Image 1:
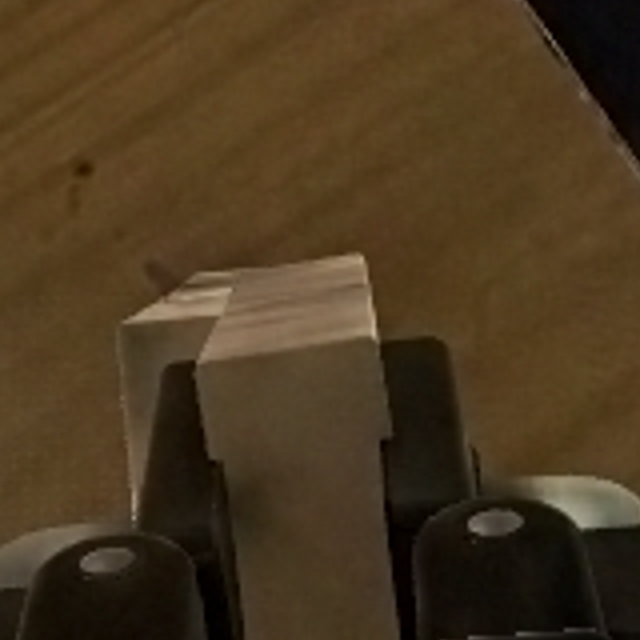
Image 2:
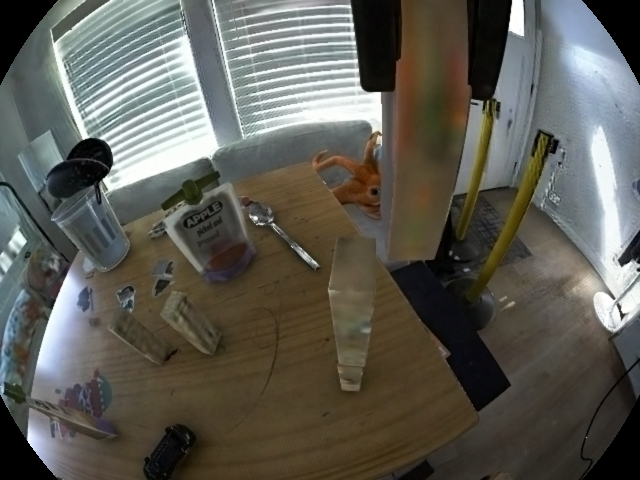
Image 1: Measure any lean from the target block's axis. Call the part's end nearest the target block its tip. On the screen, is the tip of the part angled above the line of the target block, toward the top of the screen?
Yes

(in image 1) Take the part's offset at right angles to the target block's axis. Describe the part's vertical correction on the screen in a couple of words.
Move it down

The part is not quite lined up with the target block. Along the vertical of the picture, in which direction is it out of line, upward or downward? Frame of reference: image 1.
Upward

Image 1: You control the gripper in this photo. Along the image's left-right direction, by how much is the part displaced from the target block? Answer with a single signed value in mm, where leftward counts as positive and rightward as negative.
-16.2 mm

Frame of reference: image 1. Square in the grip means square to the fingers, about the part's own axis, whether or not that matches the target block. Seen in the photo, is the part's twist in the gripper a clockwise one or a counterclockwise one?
It's a counterclockwise twist.

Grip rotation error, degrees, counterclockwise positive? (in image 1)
+3°

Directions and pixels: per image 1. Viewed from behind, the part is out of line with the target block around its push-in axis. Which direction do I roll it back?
Clockwise

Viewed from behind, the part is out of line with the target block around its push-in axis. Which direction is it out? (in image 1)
Counterclockwise
